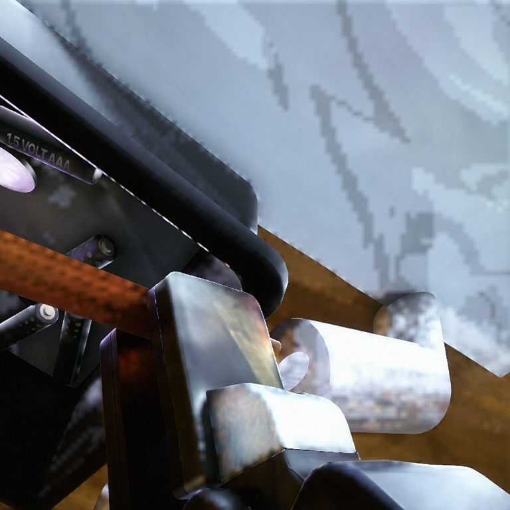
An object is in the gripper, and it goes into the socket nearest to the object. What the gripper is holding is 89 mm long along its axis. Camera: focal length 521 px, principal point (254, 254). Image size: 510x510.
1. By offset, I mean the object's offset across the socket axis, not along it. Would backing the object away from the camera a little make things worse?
No
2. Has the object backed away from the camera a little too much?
No
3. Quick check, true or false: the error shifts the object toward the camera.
True
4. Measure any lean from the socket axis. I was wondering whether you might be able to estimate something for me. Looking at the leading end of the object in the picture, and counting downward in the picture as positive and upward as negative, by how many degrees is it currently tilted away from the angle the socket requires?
+9.2°
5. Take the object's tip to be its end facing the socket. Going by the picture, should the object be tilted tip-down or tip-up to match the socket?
tip-up
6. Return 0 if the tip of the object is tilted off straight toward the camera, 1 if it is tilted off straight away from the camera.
0
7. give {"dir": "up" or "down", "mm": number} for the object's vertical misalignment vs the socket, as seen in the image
{"dir": "up", "mm": 2}
